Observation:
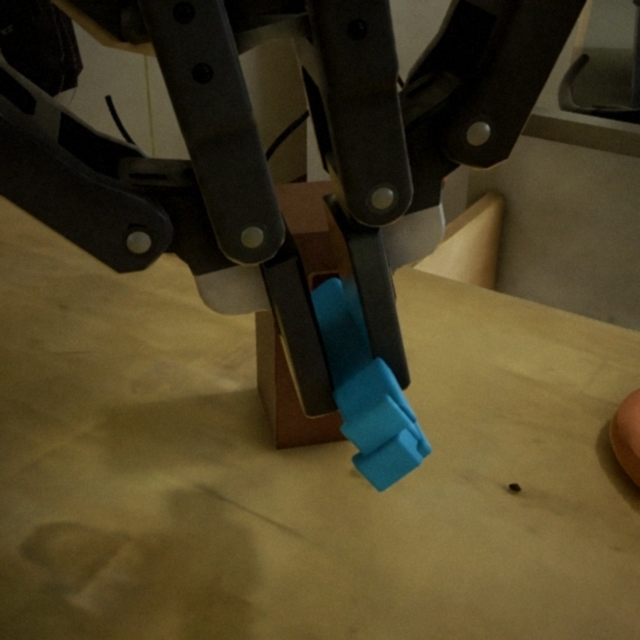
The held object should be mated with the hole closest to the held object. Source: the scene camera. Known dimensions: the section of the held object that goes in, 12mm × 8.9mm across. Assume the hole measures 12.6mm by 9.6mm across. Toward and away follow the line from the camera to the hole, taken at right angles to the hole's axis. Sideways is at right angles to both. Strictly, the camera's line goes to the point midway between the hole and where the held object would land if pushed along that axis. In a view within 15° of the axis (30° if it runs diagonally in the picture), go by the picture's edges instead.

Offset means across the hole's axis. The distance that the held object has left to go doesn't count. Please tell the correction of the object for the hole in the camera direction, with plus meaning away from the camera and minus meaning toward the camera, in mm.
+3.6 mm

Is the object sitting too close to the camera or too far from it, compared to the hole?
Too close

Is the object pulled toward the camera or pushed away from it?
pulled

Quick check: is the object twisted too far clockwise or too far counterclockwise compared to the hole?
counterclockwise

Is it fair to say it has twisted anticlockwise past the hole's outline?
Yes

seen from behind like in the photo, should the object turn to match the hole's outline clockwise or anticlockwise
clockwise

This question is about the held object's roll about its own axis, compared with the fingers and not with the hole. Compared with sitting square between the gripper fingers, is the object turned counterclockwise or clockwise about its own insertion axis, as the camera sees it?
Counterclockwise

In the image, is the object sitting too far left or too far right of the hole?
Left

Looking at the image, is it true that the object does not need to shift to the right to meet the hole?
No

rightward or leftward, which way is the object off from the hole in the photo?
leftward
